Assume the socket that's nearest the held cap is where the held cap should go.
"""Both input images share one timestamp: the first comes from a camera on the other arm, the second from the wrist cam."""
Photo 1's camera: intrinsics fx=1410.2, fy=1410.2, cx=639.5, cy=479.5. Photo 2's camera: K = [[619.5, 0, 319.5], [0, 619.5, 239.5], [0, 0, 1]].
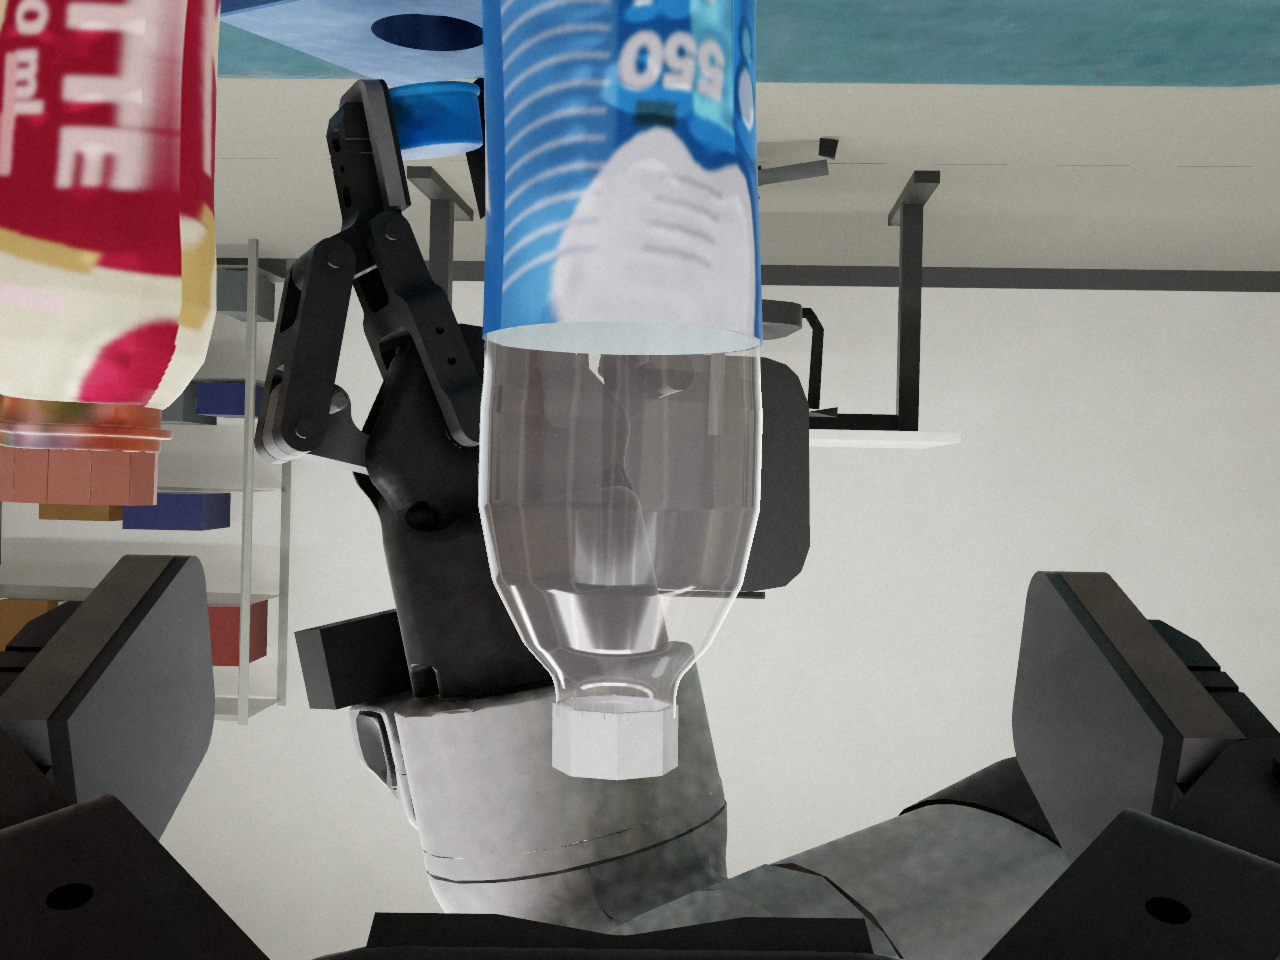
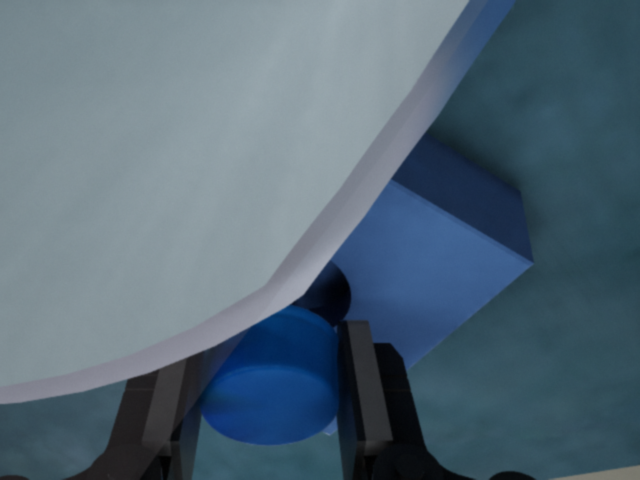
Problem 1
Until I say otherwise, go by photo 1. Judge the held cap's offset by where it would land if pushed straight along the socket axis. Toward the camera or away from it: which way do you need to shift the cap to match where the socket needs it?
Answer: Toward
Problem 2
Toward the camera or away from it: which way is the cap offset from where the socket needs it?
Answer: Away
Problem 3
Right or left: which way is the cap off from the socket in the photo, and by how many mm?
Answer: Left, 1.3 mm
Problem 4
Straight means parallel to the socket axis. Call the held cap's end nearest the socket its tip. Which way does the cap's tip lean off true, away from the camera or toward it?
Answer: Toward
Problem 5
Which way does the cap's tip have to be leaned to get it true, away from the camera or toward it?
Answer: Away
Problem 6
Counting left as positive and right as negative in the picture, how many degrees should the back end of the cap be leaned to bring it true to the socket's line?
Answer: 10°
